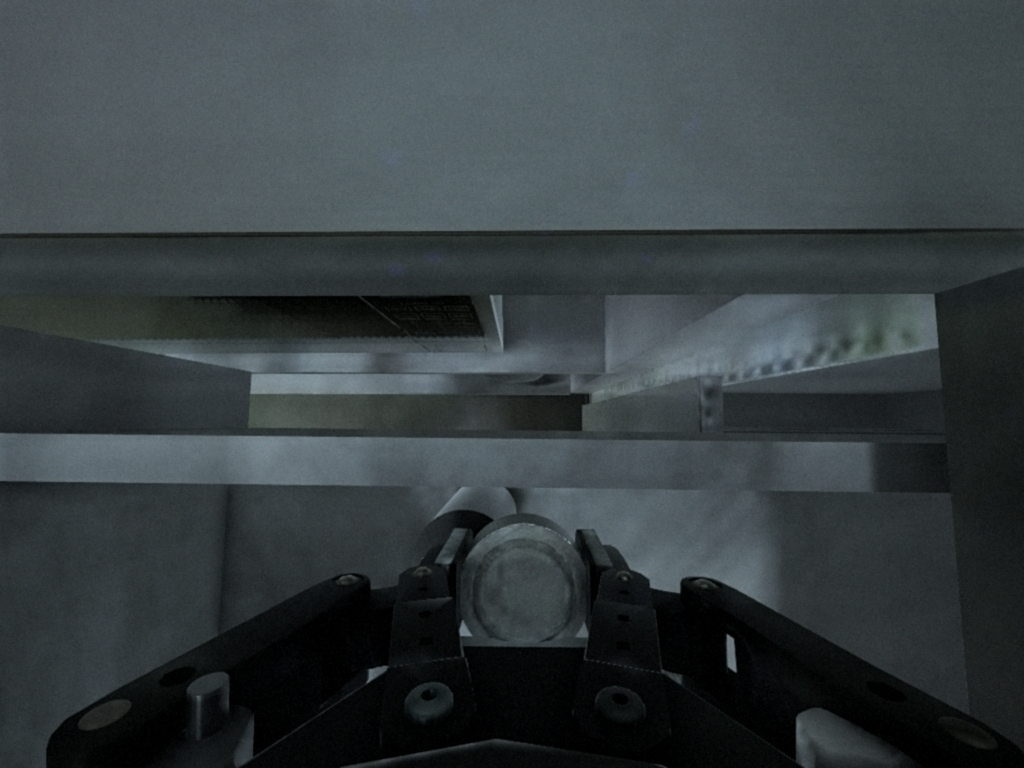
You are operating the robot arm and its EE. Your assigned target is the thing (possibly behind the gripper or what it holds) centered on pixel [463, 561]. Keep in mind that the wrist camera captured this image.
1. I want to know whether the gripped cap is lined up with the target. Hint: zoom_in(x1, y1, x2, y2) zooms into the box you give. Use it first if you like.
zoom_in(380, 340, 720, 680)
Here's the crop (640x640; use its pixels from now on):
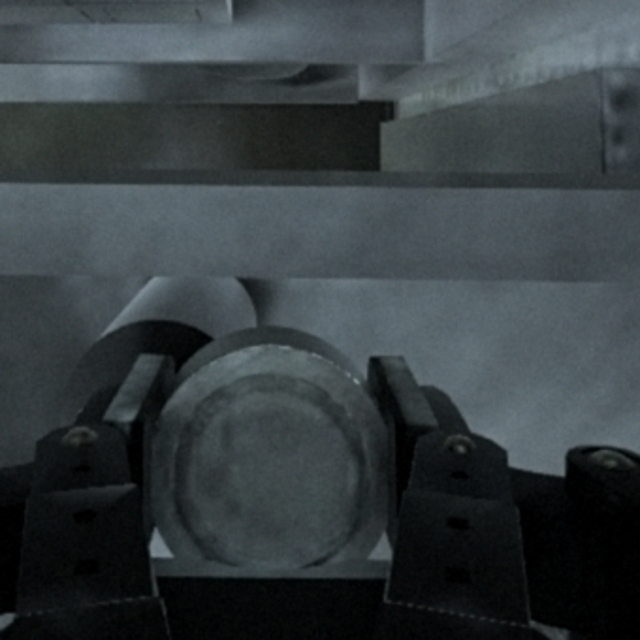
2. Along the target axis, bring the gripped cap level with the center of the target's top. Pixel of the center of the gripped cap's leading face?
(268, 397)
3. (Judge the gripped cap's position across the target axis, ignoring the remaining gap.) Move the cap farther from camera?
Yes
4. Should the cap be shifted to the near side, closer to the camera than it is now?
No
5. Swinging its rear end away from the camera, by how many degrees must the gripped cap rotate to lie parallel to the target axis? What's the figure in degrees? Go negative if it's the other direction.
-2.8
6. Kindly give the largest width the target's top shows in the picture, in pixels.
201 px
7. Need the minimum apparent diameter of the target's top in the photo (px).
192 px
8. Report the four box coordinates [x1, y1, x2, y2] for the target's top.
[60, 319, 253, 519]
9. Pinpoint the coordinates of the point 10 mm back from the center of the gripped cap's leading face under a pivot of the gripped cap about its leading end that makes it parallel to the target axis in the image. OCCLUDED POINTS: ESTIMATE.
(270, 464)
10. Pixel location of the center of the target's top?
(156, 417)
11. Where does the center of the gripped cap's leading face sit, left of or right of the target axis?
right
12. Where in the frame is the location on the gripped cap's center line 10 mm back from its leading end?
(270, 467)
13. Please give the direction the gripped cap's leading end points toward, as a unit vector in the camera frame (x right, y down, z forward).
[0.01, 0.04, 1.00]
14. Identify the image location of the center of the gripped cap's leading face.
(269, 442)
